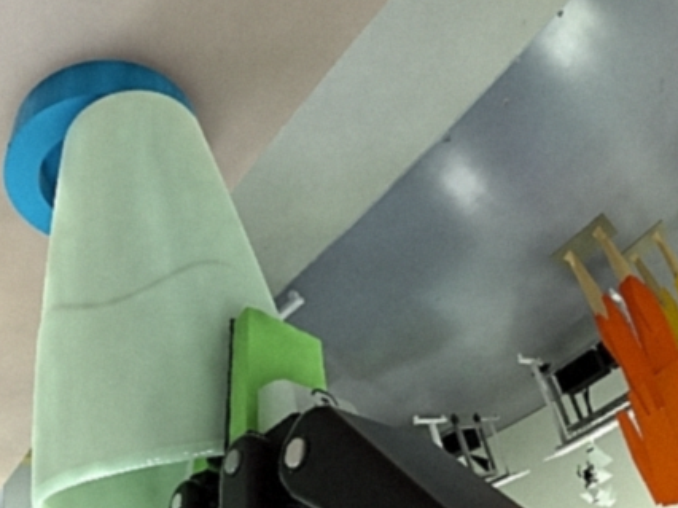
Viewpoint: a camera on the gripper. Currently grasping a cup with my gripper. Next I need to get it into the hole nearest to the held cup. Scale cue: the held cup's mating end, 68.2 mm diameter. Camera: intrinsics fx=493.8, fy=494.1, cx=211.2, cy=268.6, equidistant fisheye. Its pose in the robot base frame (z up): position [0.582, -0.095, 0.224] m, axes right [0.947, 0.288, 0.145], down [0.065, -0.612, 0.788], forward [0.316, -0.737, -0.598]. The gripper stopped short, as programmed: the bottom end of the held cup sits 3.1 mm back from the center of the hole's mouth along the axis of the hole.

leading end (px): (133, 148)
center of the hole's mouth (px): (105, 181)
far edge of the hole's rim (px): (107, 227)
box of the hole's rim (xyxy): [38, 127, 171, 227]
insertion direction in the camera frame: [-0.14, -0.79, 0.60]
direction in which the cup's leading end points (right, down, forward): [-0.19, -0.77, 0.61]
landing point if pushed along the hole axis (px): (133, 144)

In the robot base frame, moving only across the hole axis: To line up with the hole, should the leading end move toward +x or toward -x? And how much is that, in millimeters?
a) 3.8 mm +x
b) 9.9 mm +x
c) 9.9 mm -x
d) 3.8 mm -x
c

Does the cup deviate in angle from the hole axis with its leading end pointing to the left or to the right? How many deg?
2.3 degrees left

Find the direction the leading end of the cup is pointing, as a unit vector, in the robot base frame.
[-0.04, -0.03, -1.00]

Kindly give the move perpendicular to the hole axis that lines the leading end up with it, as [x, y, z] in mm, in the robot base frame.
[-9.9, -26.2, 0.0]

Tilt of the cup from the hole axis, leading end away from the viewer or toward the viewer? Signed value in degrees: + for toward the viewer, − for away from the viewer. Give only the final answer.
-1.5

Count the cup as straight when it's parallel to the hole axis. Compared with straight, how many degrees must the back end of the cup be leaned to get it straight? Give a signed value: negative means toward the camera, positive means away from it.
+1.5°

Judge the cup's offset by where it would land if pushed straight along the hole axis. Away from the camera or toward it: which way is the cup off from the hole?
toward

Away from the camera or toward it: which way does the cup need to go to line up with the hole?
away
